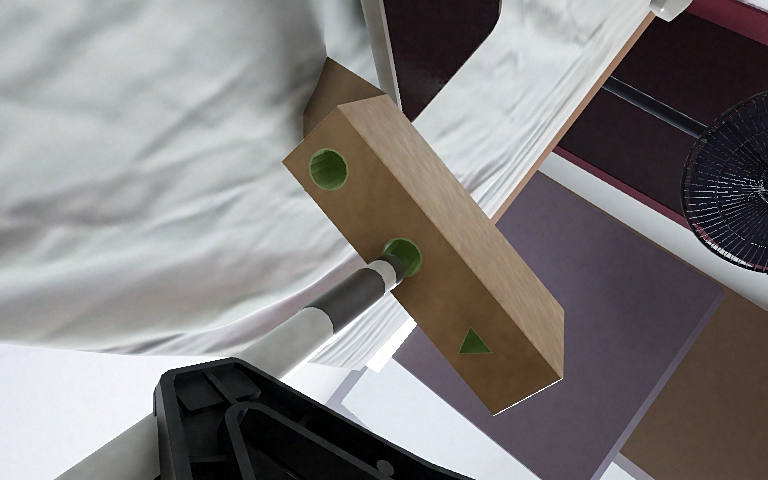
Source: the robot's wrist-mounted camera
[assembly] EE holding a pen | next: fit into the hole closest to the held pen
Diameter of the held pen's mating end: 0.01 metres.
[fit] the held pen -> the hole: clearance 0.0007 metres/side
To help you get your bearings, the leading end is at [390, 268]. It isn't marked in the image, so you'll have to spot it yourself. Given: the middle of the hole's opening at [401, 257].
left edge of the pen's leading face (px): [374, 266]
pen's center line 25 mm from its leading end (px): [355, 295]
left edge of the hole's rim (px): [382, 255]
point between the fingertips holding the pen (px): [201, 403]
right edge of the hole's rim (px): [420, 260]
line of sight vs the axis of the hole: 26°
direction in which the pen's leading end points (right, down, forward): [0.35, -0.22, 0.91]
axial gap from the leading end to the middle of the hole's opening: 2.8 mm
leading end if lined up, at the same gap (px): [398, 261]
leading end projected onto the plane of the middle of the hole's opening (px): [392, 265]
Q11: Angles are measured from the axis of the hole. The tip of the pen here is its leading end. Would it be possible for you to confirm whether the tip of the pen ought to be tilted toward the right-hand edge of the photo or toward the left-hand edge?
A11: It ought to be tilted toward the left-hand edge.
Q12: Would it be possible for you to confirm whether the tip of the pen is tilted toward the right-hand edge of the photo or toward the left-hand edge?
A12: It is tilted toward the right-hand edge.
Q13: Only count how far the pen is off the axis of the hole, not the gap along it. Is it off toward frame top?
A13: No
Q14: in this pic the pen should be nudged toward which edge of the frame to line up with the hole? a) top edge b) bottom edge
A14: a
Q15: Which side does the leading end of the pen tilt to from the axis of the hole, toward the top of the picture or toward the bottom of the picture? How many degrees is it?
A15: 5° down
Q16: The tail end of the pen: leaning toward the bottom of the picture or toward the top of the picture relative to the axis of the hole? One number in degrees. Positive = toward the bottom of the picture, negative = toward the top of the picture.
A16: -5
